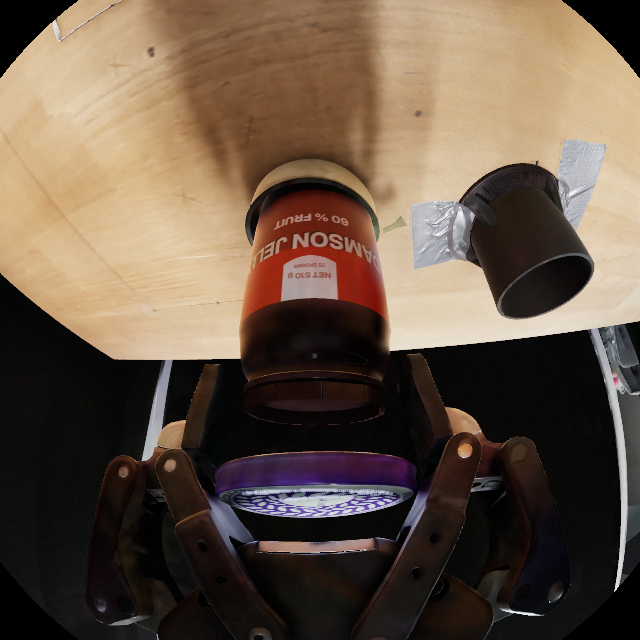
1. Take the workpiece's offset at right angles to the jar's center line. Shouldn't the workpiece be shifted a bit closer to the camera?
No

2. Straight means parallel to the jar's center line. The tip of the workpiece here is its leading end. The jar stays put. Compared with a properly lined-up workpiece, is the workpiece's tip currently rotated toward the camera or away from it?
The tip is rotated 18° away from the camera.

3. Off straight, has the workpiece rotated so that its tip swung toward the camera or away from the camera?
Away from the camera
